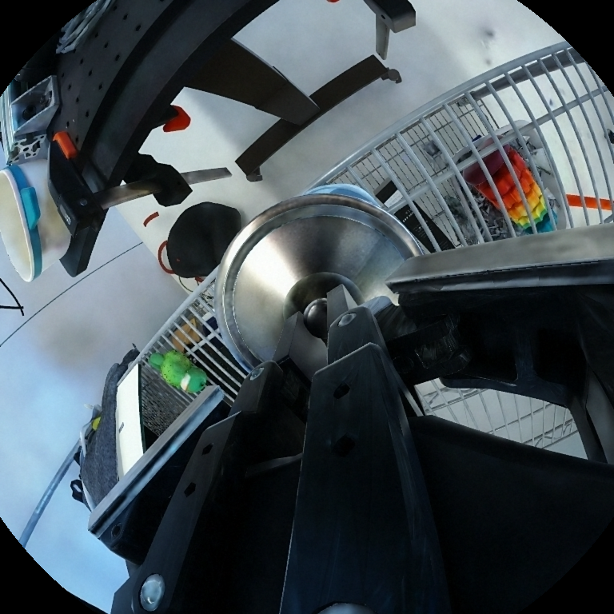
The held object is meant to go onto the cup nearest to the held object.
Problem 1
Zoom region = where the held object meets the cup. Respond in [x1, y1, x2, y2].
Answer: [150, 90, 510, 450]
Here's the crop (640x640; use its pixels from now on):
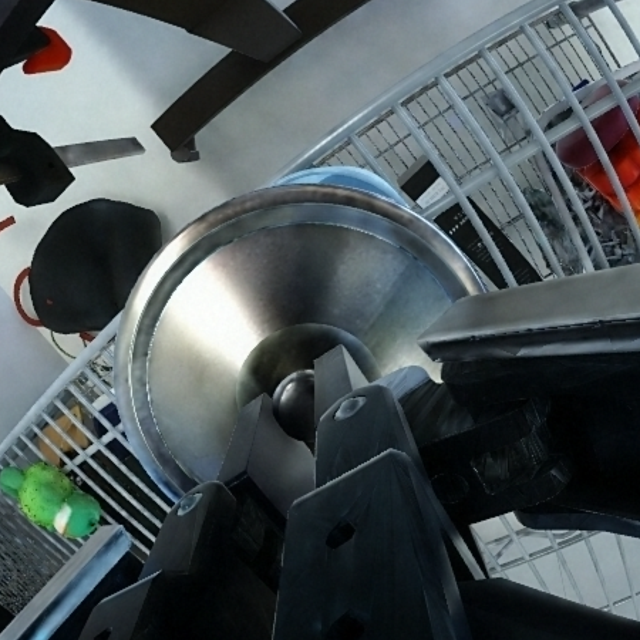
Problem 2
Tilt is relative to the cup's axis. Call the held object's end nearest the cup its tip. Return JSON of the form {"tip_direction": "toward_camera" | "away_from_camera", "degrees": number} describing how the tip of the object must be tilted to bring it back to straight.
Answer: {"tip_direction": "toward_camera", "degrees": 15}
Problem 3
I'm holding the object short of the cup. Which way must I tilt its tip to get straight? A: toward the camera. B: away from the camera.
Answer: A
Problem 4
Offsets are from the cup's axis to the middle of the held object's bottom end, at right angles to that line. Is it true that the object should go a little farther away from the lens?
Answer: No
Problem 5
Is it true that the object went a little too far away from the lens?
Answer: Yes
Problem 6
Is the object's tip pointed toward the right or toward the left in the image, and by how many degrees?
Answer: Toward the left, 7°
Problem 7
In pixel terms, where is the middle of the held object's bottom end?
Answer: (309, 389)
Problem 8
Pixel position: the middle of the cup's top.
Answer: (328, 268)
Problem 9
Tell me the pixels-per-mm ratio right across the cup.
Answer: 4.1
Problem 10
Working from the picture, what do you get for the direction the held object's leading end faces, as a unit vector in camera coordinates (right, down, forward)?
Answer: [0.04, -0.35, 0.93]
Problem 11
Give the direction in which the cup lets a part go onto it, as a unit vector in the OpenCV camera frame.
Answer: [0.22, -0.53, 0.82]
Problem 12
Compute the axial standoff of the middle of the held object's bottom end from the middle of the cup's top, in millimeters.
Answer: 13.3 mm
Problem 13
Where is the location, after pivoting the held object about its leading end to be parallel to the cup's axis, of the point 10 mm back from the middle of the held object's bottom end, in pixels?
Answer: (302, 413)
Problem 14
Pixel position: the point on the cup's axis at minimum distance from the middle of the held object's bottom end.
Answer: (321, 287)
